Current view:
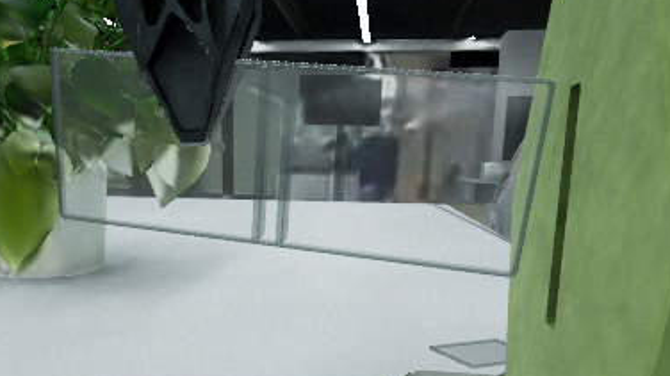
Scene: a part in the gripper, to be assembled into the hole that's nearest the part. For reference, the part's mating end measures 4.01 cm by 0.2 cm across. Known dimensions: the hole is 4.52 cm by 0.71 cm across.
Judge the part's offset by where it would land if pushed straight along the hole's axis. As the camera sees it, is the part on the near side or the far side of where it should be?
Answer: the far side

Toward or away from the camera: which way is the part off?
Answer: Away from the camera

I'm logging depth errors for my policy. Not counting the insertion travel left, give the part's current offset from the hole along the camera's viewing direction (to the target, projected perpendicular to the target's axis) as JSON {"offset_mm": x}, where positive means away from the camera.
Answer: {"offset_mm": 9.0}

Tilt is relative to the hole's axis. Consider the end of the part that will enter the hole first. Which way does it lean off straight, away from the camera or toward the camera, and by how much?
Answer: Toward the camera, 4°

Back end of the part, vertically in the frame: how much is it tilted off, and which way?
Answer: 5°, up

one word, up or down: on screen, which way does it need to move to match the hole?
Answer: down

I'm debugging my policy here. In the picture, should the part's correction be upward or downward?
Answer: Downward

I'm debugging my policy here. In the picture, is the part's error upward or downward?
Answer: Upward
